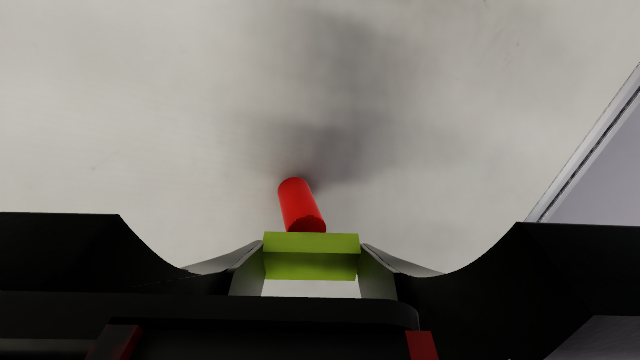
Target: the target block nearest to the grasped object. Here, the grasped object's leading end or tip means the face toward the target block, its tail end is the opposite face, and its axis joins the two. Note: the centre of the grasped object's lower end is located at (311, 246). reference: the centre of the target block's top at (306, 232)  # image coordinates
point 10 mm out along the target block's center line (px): (310, 243)
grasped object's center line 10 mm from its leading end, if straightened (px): (315, 259)
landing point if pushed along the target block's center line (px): (306, 232)

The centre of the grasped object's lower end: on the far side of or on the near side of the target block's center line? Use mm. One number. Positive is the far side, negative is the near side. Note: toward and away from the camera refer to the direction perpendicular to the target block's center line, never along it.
-0.2
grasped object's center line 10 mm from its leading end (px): (310, 262)
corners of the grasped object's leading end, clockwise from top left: (264, 230), (358, 233), (352, 261), (268, 259)
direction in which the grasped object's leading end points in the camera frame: [-0.01, -0.63, 0.78]

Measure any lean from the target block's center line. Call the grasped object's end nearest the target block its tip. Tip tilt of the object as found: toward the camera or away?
As found, the tip is tilted 7.5° toward the camera.
